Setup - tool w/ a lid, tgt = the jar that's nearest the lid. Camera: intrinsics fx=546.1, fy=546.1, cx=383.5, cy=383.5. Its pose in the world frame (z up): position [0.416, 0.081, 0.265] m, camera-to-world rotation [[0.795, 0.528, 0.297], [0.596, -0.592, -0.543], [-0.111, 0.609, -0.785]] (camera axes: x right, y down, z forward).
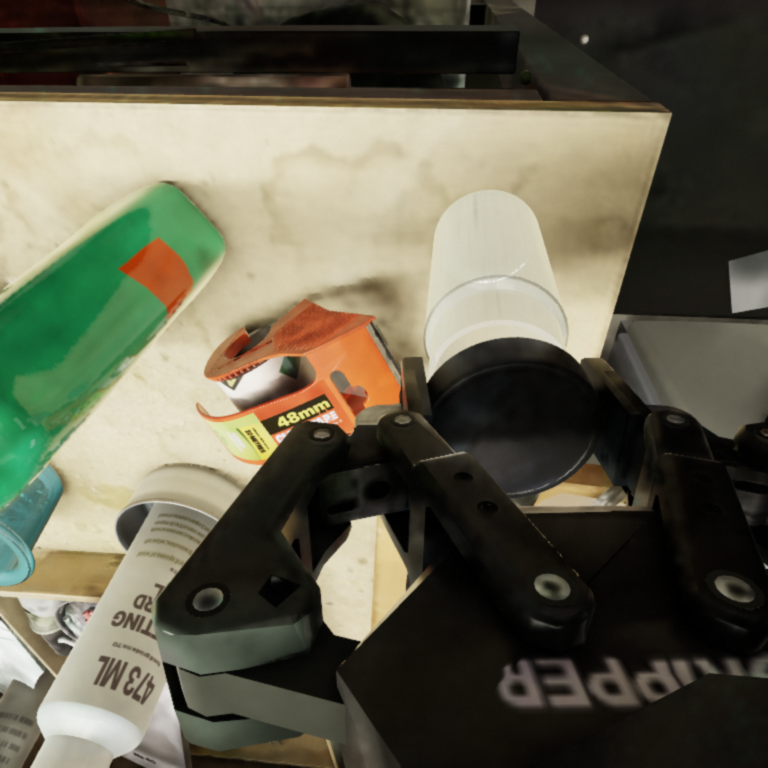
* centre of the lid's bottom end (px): (504, 410)
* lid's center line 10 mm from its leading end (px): (509, 432)
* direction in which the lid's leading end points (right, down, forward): [0.01, -0.57, 0.82]
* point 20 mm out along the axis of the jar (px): (502, 425)
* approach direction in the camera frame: [0.11, -0.61, 0.79]
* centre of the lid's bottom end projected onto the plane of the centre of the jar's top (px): (503, 403)
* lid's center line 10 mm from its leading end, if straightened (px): (506, 433)
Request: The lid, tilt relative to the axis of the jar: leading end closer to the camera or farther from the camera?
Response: farther
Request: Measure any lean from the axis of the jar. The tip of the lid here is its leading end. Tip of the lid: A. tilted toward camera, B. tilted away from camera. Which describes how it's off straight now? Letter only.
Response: B
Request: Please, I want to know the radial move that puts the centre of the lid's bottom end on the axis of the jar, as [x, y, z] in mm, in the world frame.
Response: [-7.5, 5.5, 0.0]
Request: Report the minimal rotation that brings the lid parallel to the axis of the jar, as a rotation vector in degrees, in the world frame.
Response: [6, -3, 0]
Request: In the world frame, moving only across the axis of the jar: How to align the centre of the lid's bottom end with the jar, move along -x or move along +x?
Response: -x
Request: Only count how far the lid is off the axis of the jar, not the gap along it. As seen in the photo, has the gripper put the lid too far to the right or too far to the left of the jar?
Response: It has put it too far to the right.
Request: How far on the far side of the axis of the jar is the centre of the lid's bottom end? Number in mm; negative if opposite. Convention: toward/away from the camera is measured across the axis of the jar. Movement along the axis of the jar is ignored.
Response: 9.3
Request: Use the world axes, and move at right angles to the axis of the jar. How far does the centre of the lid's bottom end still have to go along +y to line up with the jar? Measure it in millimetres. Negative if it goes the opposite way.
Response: 5.5
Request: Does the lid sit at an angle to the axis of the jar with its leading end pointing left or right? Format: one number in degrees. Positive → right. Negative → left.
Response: -6
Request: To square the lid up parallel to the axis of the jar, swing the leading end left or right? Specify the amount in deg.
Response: right, 6°
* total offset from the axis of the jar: 9.3 mm
